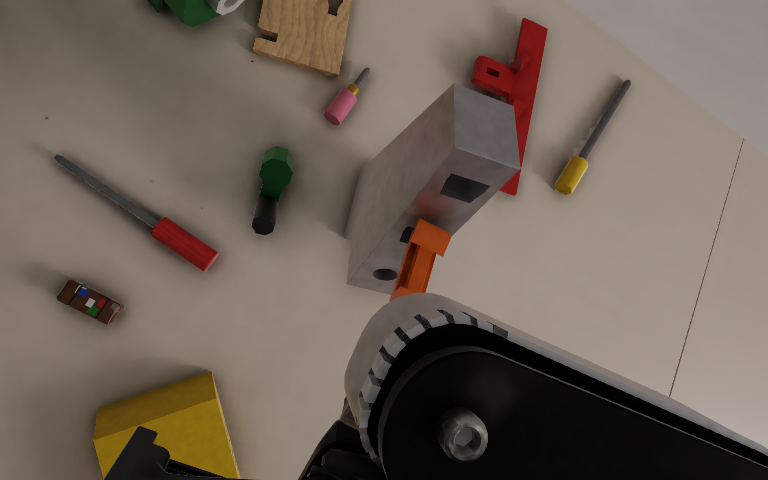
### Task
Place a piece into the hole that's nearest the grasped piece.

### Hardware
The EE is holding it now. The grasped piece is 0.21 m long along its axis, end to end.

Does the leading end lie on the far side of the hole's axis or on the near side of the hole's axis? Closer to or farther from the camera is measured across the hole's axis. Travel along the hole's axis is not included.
Near side
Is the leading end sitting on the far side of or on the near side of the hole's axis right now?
Near side
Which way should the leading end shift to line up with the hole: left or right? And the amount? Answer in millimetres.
Left, 6.4 mm
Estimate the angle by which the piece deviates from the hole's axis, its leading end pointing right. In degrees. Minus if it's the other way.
+13
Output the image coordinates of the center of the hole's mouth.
[418, 238]
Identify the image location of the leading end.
[430, 232]
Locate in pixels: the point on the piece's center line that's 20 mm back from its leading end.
[420, 262]
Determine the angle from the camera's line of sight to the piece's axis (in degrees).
57°
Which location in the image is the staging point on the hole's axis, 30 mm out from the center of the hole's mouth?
[417, 284]
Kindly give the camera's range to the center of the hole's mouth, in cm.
28.5 cm
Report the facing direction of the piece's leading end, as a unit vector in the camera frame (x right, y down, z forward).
[0.29, -0.81, 0.51]
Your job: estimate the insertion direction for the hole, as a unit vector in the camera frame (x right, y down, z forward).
[0.06, -0.85, 0.53]
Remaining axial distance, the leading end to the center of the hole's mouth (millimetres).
4.2 mm
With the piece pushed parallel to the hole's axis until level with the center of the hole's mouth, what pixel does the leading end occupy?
[430, 225]
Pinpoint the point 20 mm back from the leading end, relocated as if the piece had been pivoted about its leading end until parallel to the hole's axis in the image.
[429, 263]
